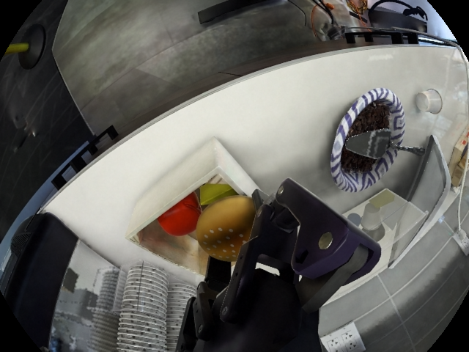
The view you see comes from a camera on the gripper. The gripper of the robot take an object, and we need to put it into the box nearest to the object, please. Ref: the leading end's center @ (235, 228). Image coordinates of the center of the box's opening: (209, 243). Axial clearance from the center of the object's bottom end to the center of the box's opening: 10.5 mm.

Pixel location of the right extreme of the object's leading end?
(272, 222)
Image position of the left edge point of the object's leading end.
(197, 232)
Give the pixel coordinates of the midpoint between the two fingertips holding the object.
(239, 226)
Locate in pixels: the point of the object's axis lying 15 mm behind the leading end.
(237, 239)
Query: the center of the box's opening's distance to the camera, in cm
19.4 cm
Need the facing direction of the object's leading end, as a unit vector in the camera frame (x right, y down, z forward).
[-0.11, -0.36, 0.93]
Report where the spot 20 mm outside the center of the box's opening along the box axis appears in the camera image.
(211, 259)
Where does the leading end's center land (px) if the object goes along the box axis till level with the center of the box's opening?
(233, 219)
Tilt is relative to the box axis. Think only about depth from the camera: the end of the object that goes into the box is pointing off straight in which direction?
Away from the camera
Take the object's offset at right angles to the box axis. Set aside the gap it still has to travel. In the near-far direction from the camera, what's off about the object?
It's too near the camera.
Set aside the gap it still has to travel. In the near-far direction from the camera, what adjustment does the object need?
Move it farther from the camera.
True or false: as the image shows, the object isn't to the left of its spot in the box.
True
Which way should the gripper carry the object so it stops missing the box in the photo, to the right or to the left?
It should carry it to the left.
